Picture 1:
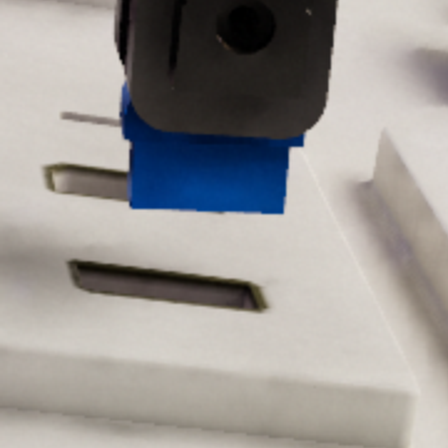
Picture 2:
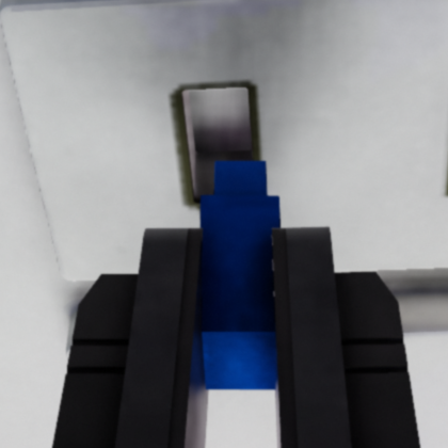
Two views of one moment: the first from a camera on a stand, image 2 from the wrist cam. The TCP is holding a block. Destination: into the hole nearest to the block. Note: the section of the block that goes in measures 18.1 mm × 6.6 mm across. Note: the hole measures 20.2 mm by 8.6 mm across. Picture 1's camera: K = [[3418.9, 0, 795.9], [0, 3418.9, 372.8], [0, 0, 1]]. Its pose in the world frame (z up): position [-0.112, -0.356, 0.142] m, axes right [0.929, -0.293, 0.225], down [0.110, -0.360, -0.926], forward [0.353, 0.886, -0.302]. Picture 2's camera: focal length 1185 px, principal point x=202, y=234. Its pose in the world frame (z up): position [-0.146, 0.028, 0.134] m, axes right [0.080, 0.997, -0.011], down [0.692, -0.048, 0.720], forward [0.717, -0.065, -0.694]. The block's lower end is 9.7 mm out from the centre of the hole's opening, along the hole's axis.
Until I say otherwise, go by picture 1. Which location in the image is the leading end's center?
x=205, y=203
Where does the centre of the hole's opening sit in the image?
x=167, y=286
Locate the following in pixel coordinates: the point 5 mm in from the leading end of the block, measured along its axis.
x=208, y=162
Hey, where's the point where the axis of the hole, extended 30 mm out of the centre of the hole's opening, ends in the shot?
x=212, y=38
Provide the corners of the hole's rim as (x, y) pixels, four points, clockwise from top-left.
x=76, y=263, x=248, y=284, x=259, y=308, x=84, y=288
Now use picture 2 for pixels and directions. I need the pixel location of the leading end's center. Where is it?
x=243, y=215
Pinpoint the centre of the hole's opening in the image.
x=219, y=148
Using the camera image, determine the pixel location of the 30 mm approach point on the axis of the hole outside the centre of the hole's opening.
x=219, y=321
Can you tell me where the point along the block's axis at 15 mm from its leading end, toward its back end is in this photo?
x=243, y=294
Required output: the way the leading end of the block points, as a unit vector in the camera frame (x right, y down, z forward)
[0.02, -0.65, 0.76]
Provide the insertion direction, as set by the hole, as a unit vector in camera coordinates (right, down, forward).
[0.01, -0.72, 0.69]
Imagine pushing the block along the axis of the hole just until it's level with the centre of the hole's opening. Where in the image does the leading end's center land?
x=242, y=164
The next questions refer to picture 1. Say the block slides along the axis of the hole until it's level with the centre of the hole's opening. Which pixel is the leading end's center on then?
x=190, y=281
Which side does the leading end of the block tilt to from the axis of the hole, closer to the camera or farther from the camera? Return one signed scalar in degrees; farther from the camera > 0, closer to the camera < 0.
1
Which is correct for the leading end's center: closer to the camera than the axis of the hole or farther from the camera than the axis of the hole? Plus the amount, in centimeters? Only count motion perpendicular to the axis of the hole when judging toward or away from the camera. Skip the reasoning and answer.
0.3 cm farther
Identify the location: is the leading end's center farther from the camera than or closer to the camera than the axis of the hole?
Farther
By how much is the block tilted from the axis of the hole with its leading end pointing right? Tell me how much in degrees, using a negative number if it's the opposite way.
5
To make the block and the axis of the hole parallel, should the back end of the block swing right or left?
Right
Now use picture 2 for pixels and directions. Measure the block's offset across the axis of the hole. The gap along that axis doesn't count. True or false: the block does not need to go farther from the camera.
True
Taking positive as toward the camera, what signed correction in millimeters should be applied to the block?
+3 mm
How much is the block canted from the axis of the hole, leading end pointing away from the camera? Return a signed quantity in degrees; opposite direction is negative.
6
